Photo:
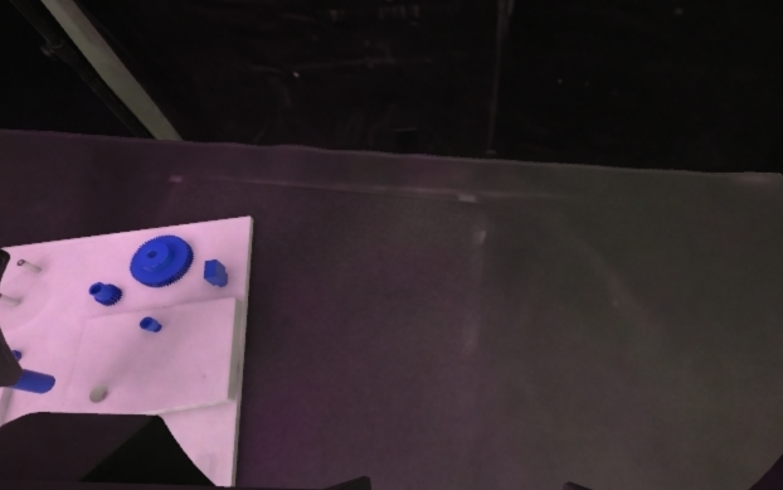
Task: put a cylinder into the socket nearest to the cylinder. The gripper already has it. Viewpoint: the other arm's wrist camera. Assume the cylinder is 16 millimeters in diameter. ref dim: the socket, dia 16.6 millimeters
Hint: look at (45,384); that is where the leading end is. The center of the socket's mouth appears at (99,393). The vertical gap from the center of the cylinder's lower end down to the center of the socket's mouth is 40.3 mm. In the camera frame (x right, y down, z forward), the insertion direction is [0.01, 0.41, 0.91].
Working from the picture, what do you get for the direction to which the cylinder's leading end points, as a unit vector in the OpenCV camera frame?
[-0.05, 0.40, 0.92]
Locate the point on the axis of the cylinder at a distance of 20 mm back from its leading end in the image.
(21,379)
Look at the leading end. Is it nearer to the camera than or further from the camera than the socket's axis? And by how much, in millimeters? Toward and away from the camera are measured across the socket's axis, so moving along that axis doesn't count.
Further, 11.0 mm
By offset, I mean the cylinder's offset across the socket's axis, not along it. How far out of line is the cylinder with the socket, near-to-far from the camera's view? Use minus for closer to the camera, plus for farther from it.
+11.0 mm
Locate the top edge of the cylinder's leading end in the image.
(50,374)
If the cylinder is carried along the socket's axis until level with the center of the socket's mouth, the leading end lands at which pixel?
(87,392)
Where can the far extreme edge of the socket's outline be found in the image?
(90,391)
